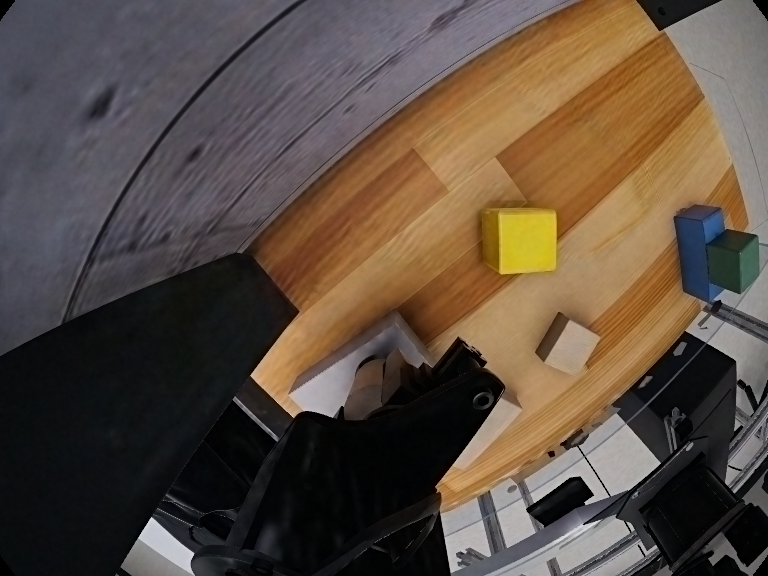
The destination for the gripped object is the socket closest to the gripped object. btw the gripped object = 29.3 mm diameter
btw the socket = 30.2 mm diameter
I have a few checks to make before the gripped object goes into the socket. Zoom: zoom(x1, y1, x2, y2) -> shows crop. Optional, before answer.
zoom(320, 320, 440, 440)
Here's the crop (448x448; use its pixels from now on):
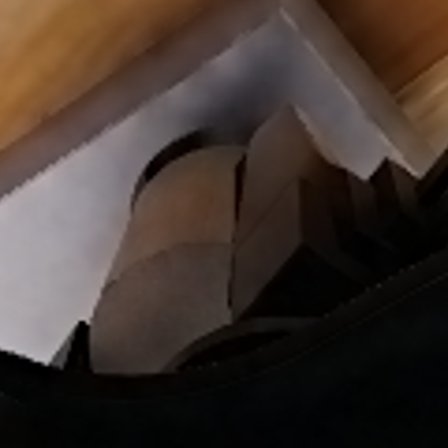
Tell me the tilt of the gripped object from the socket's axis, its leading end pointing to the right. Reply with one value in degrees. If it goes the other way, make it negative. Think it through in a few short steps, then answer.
Leading end at (235, 243)
20 mm back along its center line: (222, 313)
If it were straight, that would be at (231, 329)
The difference has a component of 9.1 px to the left
At about 8.25 px/mm, that's 9.1 / 8.25 = 1.1 mm
Its back end leans asin(1.1 / 20) = 3° that way, so its leading end points to the right
Final answer: 3
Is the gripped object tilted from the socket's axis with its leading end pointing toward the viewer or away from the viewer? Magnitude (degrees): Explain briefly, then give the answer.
If it were straight, the gripped object would be seen about 32° from end-on
It's seen about 26° from end-on
Its back end leans 32 - 26 = 6° toward the viewer, so its leading end points away from the viewer
Final answer: 6° away
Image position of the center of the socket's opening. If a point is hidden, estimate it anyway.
(237, 219)
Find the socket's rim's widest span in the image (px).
215
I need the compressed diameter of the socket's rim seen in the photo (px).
181
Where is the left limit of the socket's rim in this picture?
(129, 213)
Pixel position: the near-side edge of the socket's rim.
(241, 124)
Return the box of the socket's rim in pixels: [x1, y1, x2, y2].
[130, 124, 343, 305]
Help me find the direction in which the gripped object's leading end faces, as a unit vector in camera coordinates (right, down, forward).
[0.07, -0.14, 0.99]
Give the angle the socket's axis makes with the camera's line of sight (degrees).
31
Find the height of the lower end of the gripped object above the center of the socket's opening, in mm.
5.7
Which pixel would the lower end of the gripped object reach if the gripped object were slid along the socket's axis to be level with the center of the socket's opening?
(236, 221)
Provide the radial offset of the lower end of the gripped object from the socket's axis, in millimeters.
0.4
